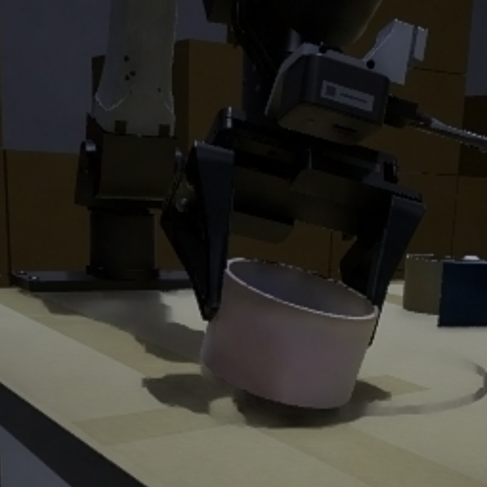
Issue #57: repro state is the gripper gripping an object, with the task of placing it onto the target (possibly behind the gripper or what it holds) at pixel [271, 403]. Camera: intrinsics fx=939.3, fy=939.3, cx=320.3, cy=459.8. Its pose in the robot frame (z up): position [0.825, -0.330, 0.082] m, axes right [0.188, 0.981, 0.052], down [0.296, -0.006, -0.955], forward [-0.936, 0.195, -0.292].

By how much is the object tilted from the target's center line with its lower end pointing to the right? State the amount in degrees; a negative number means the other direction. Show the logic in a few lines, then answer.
Lower end at (276, 373)
30 mm back along its center line: (292, 320)
If it were straight, that would be at (278, 316)
The difference has a component of 13.9 px to the right
At about 1.95 px/mm, that's 13.9 / 1.95 = 7.1 mm
Its back end leans asin(7.1 / 30) = 14° that way, so its lower end points to the left
=> -14
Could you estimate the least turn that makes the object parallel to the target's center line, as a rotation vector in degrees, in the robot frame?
[13, -9, 0]
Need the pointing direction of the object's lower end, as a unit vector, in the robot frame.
[-0.16, -0.22, -0.96]
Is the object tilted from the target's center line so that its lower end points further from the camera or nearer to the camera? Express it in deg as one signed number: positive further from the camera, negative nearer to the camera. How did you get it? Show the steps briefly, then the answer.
If it were straight, the object would be seen about 78° from end-on
It's seen about 71° from end-on
Its back end leans 78 - 71 = 7° nearer to the camera, so its lower end points further from the camera
=> 7
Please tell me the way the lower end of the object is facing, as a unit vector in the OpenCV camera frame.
[-0.29, 0.87, 0.39]
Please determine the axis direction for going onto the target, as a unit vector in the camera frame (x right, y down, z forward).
[-0.05, 0.96, 0.29]
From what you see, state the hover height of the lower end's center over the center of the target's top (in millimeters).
16.2 mm
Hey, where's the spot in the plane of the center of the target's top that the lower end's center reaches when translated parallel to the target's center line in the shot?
(274, 403)
